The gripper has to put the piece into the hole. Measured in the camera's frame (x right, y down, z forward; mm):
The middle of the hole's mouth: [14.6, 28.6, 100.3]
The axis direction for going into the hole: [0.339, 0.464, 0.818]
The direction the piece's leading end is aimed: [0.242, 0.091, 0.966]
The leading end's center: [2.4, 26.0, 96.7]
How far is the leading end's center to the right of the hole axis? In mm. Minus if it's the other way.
-10.0
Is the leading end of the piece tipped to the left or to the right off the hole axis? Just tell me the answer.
left
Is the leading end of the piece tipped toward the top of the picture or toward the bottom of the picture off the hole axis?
up
